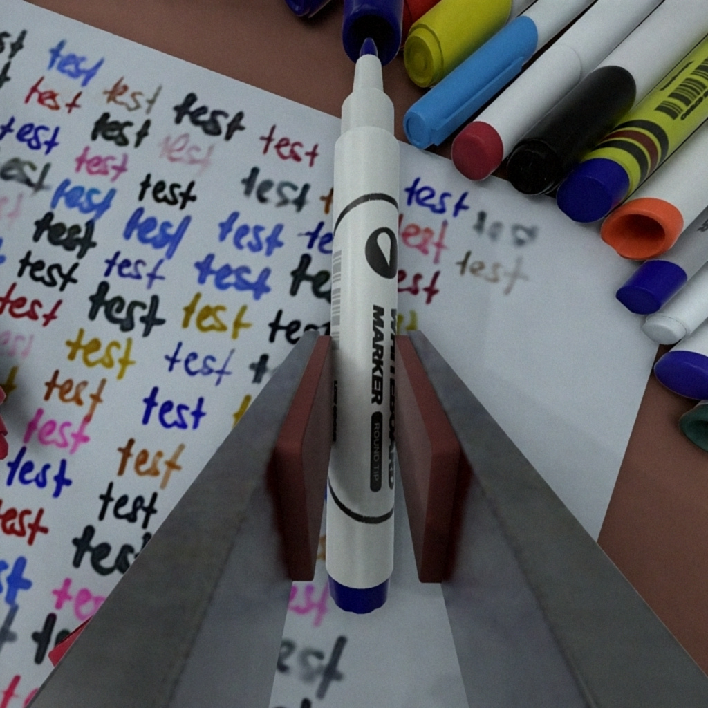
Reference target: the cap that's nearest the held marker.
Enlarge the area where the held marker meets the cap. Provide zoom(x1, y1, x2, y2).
zoom(240, 0, 470, 230)
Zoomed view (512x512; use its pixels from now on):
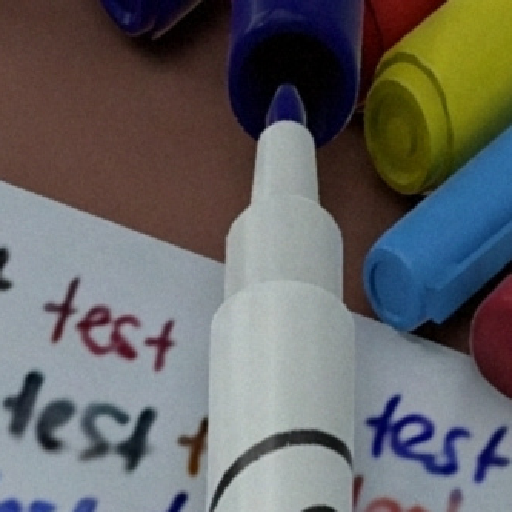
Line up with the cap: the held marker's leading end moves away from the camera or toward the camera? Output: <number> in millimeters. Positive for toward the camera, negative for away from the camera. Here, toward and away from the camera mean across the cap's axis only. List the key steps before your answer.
Leading end at (286, 86), cap at (291, 93)
Gap along the axis ≈ 9.3 mm
Pushed straight in, it lands at (293, 3)
Its miss has a component of 89.4 px toward the camera
Scale that way ≈ 9.4 px/mm
Offset = 89.4 / 9.4 = 9.5 mm
=> -9.5
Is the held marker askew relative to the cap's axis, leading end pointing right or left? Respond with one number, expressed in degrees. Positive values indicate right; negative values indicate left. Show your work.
Leading end at (286, 86)
30 mm back along its center line: (281, 359)
If it were straight, that would be at (266, 355)
The difference has a component of 16.2 px right
At about 9.17 px/mm, that's 16.2 / 9.17 = 1.8 mm
Its rear end leans asin(1.8 / 30) = 3° that way, so its leading end points left
=> -3
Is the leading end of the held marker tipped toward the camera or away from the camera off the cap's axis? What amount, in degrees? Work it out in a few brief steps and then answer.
If it were straight, the held marker would be seen about 43° from end-on
It's seen about 44° from end-on
Its rear end leans 44 - 43 = 1° away from the camera, so its leading end points toward the camera
=> 1° toward
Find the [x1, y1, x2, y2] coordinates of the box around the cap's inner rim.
[237, 33, 346, 145]
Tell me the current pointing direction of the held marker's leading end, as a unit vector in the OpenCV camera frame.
[0.02, -1.00, 0.00]
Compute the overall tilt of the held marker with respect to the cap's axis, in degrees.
4
